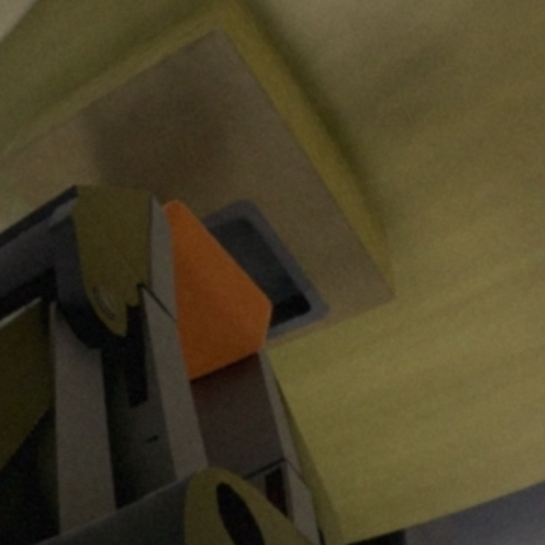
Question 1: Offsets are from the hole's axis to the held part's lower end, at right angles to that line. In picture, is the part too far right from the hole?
No
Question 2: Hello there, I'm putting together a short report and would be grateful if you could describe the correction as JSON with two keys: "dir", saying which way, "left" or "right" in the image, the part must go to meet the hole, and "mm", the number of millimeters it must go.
{"dir": "right", "mm": 11}
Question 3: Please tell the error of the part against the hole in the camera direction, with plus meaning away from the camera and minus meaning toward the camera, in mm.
-17 mm
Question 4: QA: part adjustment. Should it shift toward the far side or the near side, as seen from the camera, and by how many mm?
Far side, 17 mm
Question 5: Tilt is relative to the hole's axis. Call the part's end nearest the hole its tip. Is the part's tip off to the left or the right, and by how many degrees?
The right, 5.7°
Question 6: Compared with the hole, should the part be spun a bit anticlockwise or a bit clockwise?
clockwise
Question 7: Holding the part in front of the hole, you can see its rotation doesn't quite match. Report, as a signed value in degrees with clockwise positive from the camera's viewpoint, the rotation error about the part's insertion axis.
-6.8 degrees
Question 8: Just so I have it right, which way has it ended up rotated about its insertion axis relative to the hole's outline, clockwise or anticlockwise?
Anticlockwise
